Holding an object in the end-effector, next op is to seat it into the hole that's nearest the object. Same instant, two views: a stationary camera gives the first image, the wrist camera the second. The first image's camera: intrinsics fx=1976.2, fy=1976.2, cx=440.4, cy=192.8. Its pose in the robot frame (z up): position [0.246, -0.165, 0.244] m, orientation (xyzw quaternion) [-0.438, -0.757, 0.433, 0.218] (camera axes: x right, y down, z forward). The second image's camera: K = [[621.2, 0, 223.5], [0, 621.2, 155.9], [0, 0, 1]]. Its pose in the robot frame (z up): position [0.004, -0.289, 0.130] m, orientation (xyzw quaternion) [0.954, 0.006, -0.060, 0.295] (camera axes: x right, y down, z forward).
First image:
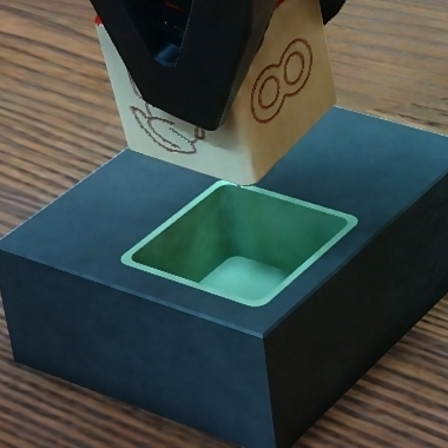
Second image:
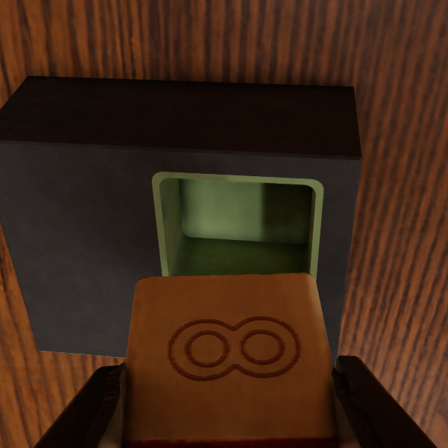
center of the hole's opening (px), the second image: [237, 240]
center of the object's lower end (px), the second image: [226, 333]
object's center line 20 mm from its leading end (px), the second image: [230, 437]
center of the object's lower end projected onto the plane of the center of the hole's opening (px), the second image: [241, 231]
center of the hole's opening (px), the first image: [240, 239]
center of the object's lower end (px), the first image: [234, 124]
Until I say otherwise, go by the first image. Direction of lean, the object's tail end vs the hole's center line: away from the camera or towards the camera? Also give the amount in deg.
towards, 7 degrees
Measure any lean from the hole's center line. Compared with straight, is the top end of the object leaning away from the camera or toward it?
Toward
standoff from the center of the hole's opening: 28 mm
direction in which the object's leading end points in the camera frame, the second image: [-0.02, -0.55, 0.83]
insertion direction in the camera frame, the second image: [0.12, -0.56, 0.82]
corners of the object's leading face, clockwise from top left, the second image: [134, 275], [316, 270], [305, 383], [149, 388]
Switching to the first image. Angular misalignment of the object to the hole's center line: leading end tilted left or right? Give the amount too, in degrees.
right, 5 degrees
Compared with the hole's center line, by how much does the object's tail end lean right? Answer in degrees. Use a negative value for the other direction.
-5
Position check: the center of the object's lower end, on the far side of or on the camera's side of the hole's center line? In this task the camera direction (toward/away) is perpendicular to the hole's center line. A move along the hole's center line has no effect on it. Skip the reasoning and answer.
camera's side
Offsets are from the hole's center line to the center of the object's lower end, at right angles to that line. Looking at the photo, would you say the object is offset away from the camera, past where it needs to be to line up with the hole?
No
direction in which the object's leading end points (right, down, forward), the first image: [0.11, 0.77, 0.63]
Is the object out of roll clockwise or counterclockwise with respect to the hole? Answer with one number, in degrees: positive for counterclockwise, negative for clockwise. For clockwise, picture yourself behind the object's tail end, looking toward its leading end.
-1
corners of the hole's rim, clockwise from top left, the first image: [126, 259], [224, 182], [352, 220], [258, 303]
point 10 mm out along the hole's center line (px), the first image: [235, 197]
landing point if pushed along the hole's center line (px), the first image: [248, 245]
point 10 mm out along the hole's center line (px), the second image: [232, 273]
